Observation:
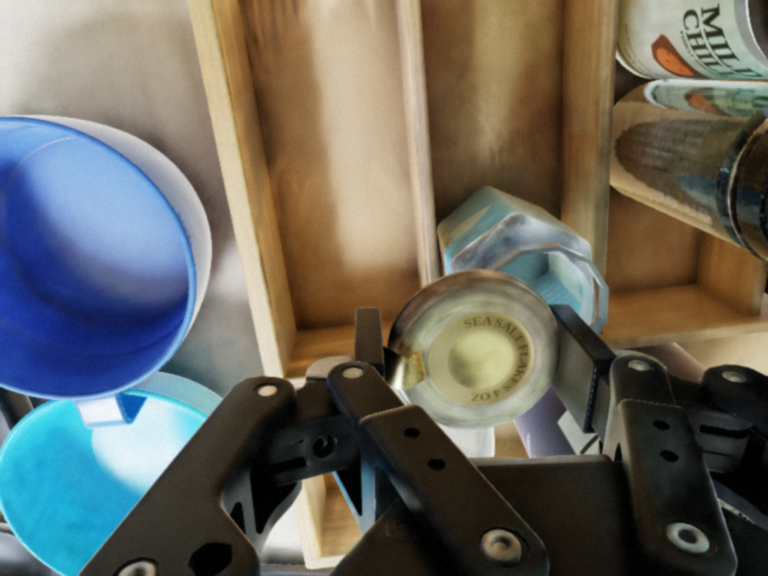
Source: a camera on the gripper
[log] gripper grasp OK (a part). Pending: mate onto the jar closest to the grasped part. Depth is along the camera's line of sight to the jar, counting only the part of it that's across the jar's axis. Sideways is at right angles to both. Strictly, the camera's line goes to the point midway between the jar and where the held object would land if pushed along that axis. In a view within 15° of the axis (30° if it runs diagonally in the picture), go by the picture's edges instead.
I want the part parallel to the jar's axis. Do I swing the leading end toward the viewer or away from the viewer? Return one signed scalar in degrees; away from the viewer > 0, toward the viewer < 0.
1
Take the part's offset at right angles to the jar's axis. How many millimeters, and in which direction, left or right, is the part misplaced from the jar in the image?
23 mm, left
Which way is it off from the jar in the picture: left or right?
Left
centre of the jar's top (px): [540, 312]
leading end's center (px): [472, 349]
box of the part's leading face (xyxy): [387, 269, 556, 420]
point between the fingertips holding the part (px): [458, 330]
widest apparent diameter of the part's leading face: 172 px
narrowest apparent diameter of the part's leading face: 149 px
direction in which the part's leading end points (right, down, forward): [-0.05, -0.37, 0.93]
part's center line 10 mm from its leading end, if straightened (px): [479, 365]
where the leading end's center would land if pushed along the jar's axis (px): [462, 327]
